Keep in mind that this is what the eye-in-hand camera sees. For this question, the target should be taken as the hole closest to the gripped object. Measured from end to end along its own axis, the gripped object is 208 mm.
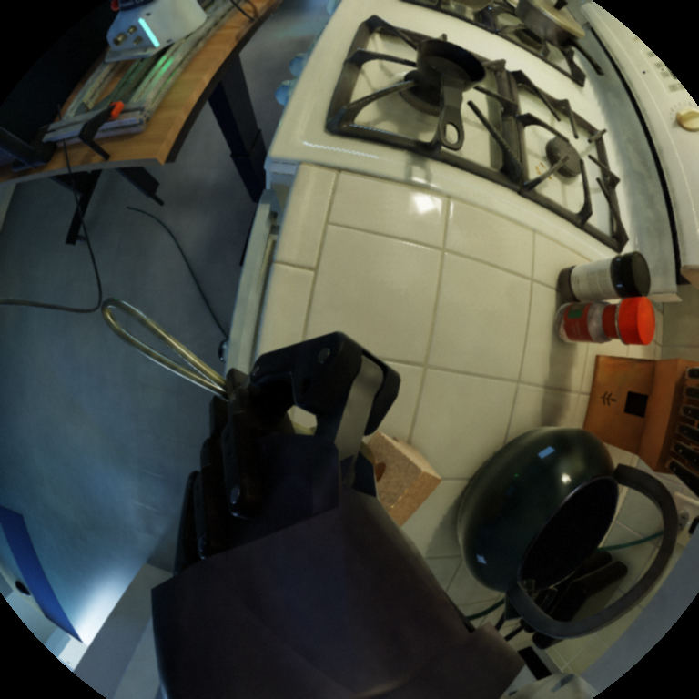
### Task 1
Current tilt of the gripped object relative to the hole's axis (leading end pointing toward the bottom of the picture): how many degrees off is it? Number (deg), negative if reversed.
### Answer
3

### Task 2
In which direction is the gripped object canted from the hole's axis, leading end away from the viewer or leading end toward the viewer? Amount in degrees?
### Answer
20° toward

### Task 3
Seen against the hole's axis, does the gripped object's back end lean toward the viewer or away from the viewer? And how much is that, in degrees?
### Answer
20° away

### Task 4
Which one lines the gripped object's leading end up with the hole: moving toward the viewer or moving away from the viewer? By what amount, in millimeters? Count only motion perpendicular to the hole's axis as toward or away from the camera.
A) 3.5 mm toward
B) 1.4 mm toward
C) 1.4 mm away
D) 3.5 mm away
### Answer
D

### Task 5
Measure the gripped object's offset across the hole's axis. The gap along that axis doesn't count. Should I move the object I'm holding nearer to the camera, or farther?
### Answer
I should move it farther.

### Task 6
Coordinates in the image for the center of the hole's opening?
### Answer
[369, 479]

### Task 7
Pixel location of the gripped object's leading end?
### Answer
[372, 469]

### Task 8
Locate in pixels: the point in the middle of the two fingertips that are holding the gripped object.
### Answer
[234, 392]

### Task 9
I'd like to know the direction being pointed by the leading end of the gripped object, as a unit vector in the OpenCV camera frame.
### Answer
[0.78, 0.54, 0.32]

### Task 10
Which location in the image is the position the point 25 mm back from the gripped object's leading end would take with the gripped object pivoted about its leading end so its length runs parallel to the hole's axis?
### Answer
[352, 461]

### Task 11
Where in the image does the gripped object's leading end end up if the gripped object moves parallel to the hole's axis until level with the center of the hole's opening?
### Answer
[376, 471]
